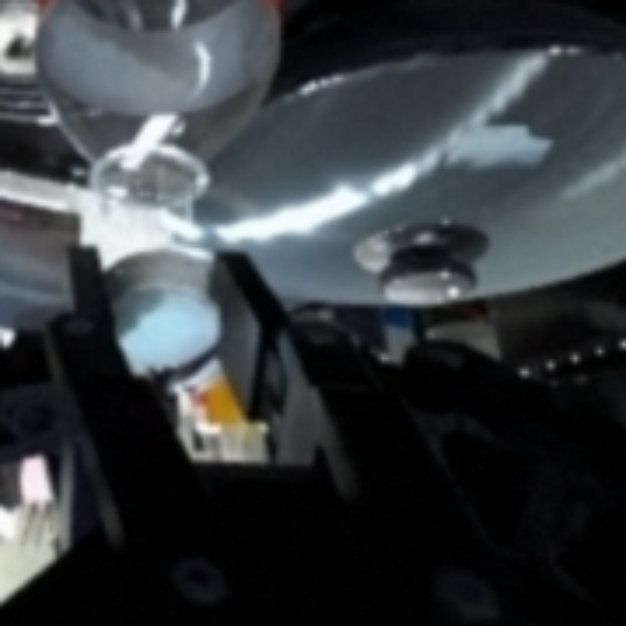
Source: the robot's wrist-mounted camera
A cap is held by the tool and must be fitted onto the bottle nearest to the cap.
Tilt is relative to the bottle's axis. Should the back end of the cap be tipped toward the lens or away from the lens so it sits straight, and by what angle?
Away from the lens, 20.9°
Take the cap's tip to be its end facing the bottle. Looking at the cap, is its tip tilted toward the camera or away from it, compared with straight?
away
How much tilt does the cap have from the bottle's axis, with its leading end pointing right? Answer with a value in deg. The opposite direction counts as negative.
-7.9
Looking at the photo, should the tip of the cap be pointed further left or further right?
It should be pointed further right.
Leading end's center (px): x=153, y=292
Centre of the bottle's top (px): x=145, y=216
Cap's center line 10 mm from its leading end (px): x=159, y=326
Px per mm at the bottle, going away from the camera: 2.0
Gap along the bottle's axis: 19 mm
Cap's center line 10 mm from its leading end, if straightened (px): x=153, y=334
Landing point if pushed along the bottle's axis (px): x=154, y=220
